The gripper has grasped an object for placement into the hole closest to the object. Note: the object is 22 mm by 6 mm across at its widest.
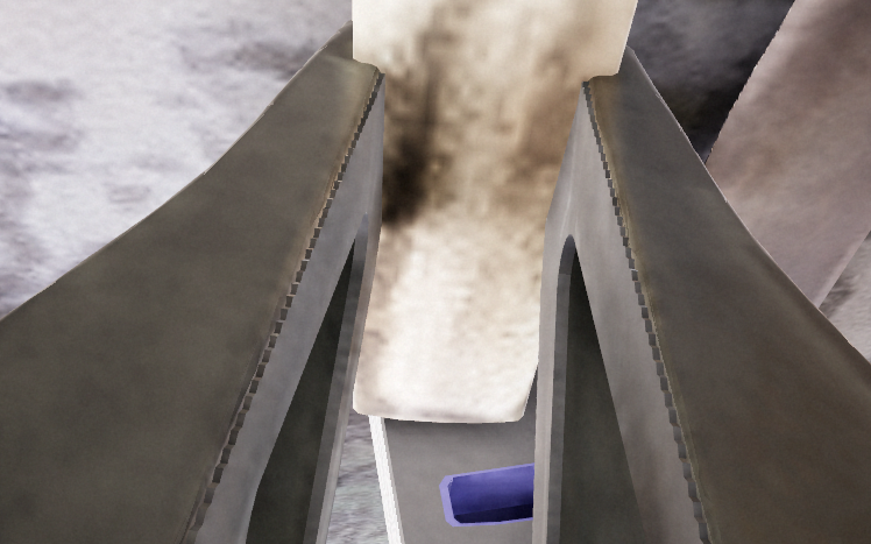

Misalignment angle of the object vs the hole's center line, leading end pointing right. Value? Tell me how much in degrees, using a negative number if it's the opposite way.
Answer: 0.9
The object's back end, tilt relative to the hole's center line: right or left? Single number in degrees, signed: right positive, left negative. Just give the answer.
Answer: -0.9
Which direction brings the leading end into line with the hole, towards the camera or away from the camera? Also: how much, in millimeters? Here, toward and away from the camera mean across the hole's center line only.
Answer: 6 mm towards
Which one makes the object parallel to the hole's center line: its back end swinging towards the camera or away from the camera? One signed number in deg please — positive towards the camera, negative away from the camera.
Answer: 2.8
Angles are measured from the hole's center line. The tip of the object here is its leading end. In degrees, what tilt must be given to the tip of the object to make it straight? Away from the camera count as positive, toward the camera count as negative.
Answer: +2.8°
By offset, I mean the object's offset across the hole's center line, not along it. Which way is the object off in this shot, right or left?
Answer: It's off to the left.
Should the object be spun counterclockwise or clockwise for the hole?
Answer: Counterclockwise
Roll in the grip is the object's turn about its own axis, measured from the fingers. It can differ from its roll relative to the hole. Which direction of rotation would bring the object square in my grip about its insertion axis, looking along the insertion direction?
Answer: Clockwise
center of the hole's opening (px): (537, 490)
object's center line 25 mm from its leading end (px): (453, 293)
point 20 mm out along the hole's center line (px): (563, 426)
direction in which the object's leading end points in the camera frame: [-0.06, 0.57, 0.82]
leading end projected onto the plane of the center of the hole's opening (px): (436, 417)
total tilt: 3.0°
